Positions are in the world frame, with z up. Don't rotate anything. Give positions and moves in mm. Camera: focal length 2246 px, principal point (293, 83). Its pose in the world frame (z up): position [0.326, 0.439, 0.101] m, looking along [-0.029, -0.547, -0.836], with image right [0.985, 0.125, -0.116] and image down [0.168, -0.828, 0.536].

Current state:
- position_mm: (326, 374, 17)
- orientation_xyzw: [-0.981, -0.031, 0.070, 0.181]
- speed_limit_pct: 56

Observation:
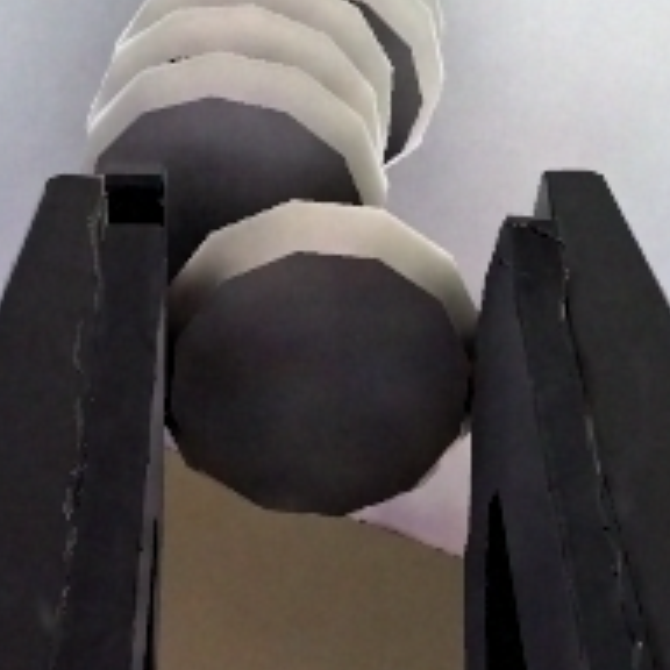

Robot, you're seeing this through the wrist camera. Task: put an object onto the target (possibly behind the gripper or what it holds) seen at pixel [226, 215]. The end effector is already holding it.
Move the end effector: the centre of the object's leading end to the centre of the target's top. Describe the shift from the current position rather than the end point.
(-6, 1, -8)
